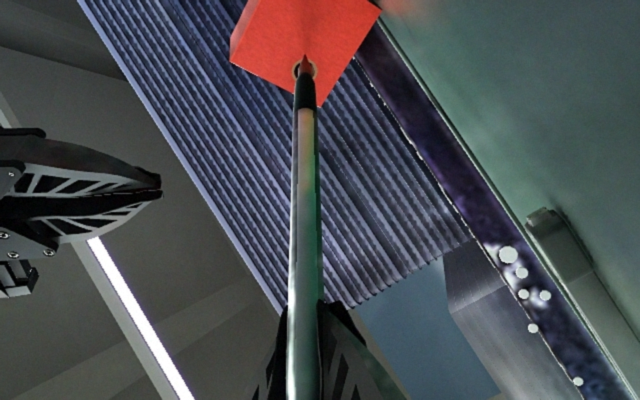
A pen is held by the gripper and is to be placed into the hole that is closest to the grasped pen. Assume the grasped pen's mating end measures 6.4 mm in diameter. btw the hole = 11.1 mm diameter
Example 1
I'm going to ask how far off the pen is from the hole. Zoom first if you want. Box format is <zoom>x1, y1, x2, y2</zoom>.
<zoom>270, 0, 380, 110</zoom>
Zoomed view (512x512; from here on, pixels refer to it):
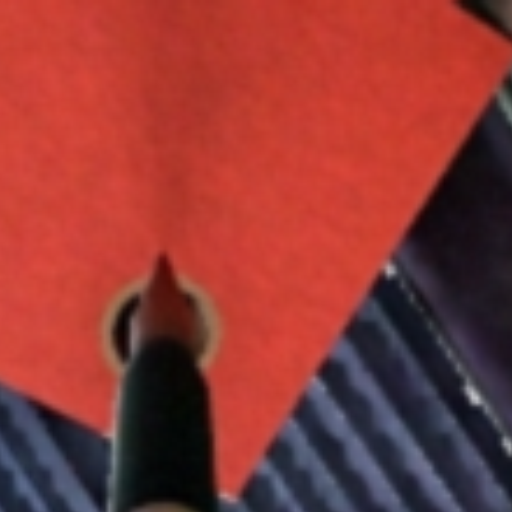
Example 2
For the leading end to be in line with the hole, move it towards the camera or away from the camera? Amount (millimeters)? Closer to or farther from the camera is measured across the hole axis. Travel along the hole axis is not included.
away, 8.9 mm
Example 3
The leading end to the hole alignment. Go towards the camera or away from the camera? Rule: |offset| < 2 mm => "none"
away
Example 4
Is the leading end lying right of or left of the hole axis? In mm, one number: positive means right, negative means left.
2.9
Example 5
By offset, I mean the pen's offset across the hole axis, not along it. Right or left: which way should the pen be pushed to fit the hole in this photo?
It should be pushed to the left.
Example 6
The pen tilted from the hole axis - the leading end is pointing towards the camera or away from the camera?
towards
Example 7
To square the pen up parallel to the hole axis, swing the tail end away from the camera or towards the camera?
towards
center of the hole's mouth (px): (161, 333)
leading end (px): (162, 256)
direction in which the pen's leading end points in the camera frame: [-0.03, -0.73, 0.68]
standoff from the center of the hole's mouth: 1.1 mm
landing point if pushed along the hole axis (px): (161, 252)
